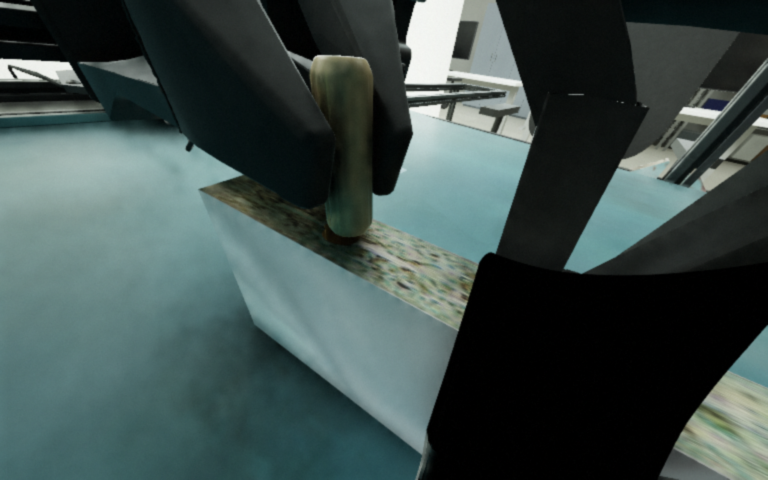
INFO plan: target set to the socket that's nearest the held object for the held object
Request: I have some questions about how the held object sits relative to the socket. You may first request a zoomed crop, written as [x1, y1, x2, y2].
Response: [160, 30, 500, 370]
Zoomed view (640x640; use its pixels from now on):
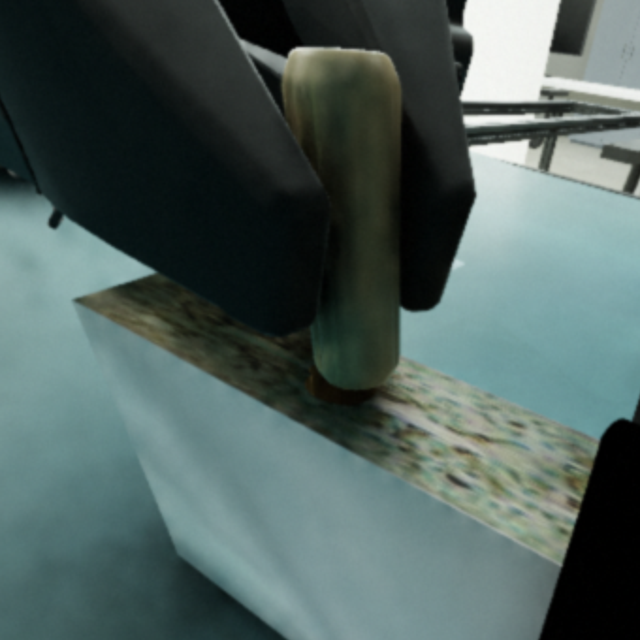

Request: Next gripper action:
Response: Swing the held object's rear end 3° right and 5° closer to the camera, pivoting on its bottom. Move the held object 2 mm left and 3 mm farther from the camera. Then push it straight in.
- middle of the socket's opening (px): (343, 380)
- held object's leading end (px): (358, 374)
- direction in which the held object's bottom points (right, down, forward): [-0.03, 0.83, 0.56]
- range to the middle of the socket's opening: 4.7 cm
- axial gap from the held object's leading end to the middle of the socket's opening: 3 mm
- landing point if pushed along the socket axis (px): (358, 396)
